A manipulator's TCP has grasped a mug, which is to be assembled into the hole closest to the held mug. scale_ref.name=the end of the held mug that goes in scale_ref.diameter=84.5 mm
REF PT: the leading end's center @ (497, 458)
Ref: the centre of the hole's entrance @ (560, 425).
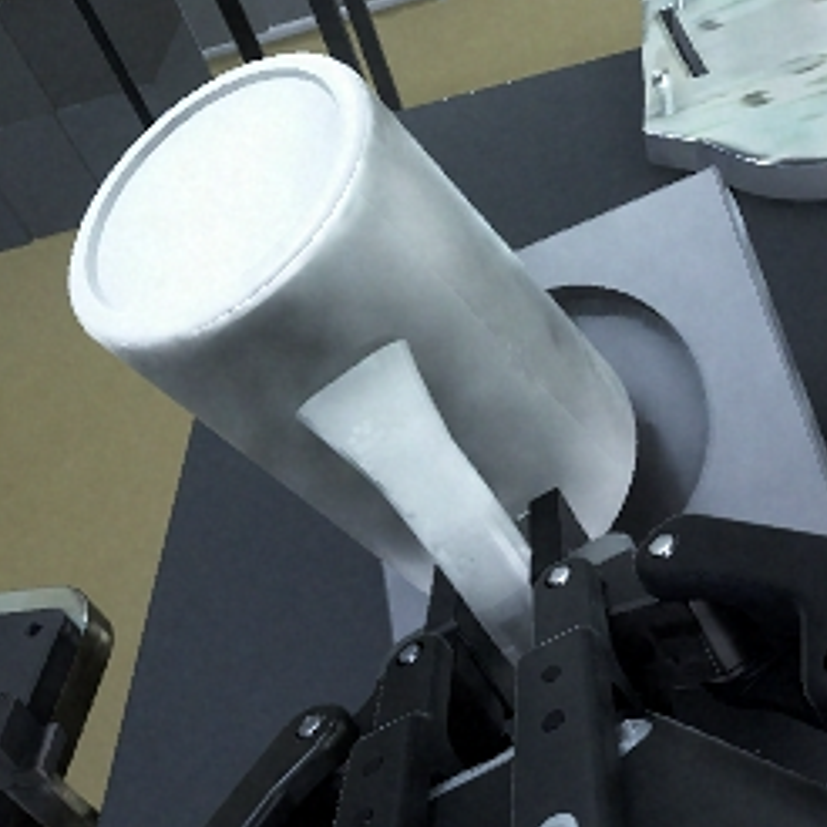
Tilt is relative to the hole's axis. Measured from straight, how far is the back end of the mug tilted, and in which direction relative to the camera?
5.6°, away from the camera
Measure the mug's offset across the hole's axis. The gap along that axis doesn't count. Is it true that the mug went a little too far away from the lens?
Yes
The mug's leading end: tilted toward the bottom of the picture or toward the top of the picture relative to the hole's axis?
Down
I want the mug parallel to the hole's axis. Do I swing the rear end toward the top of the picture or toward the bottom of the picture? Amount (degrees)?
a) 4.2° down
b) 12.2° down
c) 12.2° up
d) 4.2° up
b
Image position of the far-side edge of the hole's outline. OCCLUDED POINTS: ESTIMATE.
(446, 375)
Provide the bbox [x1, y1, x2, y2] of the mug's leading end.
[372, 332, 638, 605]
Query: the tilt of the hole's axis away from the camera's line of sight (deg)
26.3
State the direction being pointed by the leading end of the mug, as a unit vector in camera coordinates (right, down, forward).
[0.44, 0.52, 0.73]
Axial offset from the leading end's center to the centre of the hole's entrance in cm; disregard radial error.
1.05 cm
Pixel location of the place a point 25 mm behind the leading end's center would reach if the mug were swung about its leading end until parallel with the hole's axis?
(455, 441)
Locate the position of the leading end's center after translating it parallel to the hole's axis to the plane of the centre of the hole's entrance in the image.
(513, 464)
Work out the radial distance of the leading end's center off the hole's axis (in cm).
1.85
